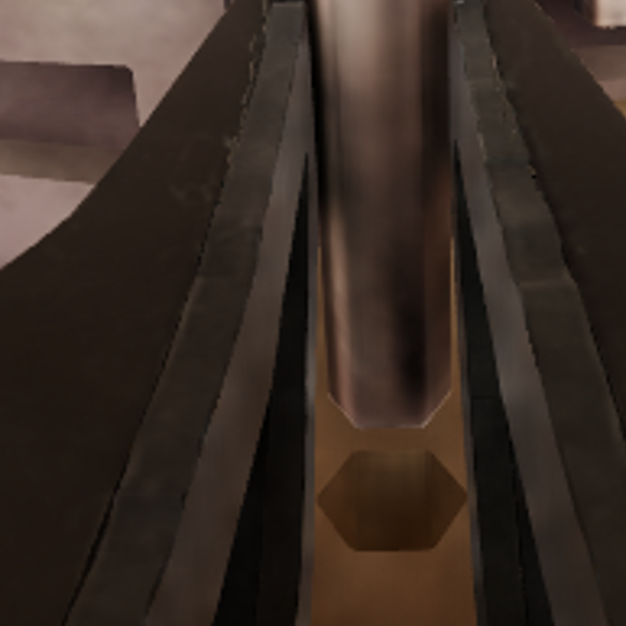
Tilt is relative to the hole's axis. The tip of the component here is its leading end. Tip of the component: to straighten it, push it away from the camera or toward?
Away
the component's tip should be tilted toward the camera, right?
no
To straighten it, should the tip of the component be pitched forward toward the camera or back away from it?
The tip should be pitched back away from the camera.
